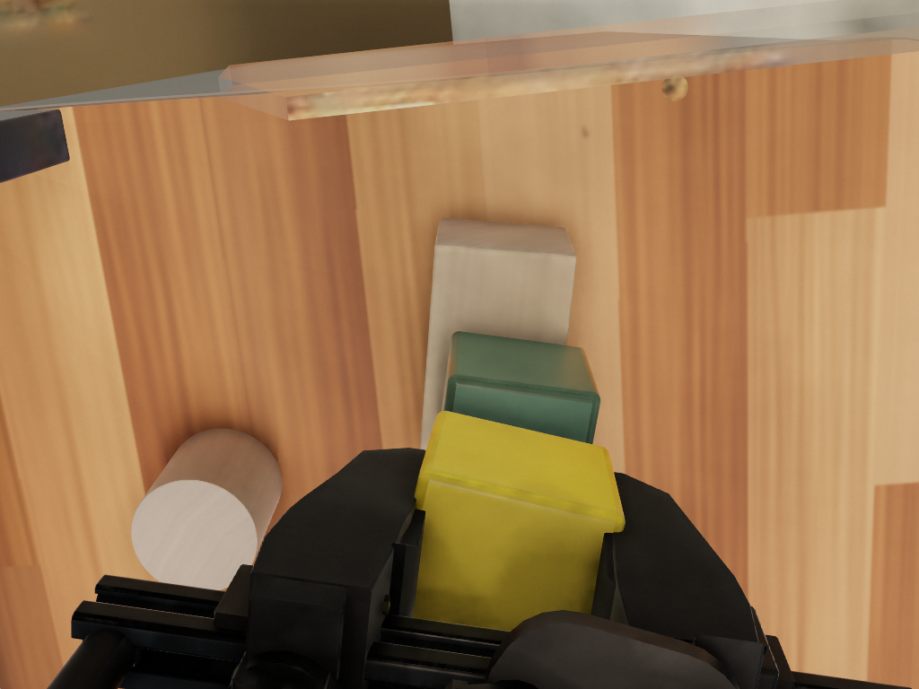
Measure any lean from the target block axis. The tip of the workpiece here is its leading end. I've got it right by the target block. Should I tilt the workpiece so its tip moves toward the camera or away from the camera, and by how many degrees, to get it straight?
Tip toward the camera, 4.8°
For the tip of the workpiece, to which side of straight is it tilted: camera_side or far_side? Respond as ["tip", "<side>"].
["tip", "far_side"]
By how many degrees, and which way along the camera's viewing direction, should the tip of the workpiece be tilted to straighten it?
4.8° toward the camera
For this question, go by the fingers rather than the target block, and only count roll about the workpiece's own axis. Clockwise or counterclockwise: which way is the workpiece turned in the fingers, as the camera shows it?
clockwise
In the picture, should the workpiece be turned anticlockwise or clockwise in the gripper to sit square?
anticlockwise
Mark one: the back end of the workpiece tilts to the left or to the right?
left
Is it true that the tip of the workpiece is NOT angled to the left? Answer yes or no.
yes
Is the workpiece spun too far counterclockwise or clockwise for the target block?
Clockwise
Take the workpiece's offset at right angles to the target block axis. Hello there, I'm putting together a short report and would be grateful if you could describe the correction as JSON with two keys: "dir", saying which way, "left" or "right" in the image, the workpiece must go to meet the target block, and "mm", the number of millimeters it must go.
{"dir": "right", "mm": 2.1}
